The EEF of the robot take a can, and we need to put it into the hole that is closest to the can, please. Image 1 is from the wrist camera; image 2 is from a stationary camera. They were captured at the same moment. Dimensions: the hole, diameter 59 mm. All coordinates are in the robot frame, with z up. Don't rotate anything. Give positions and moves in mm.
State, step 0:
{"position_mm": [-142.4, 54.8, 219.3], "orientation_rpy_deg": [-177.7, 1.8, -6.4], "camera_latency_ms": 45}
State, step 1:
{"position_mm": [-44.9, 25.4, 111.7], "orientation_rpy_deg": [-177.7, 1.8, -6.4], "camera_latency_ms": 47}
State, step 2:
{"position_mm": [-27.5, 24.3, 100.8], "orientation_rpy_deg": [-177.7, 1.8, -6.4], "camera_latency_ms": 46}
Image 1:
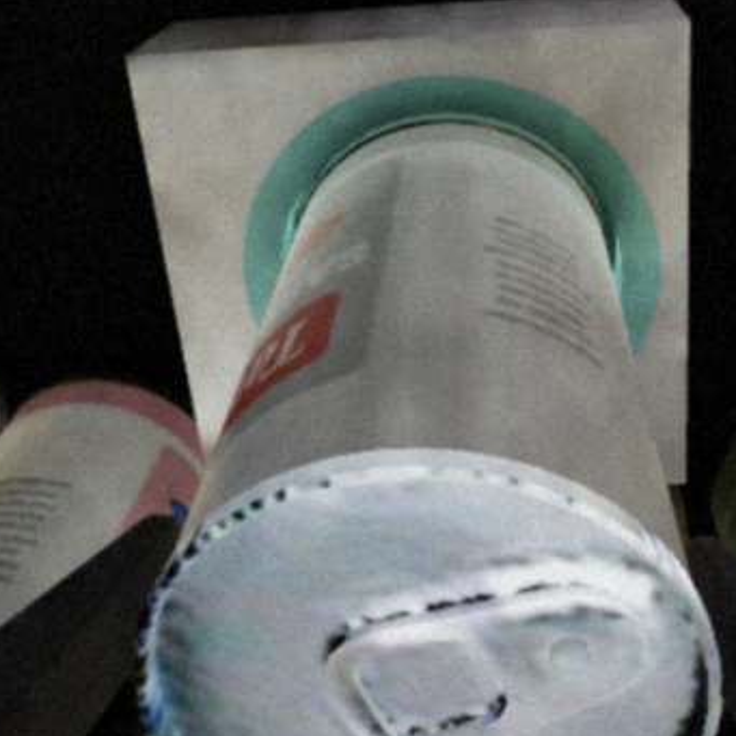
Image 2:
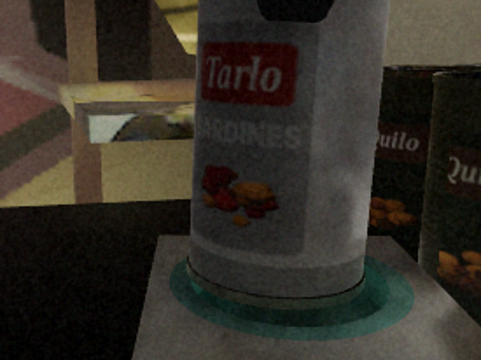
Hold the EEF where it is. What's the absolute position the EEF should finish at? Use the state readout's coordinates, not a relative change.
[-27.5, 24.3, 100.8]

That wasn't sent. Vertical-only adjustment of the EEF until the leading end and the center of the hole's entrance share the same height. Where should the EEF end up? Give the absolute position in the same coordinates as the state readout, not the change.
[-27.5, 24.3, 98.3]

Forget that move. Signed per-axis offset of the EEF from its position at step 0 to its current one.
[114.9, -30.5, -118.5]

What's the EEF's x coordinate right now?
-27.5 mm
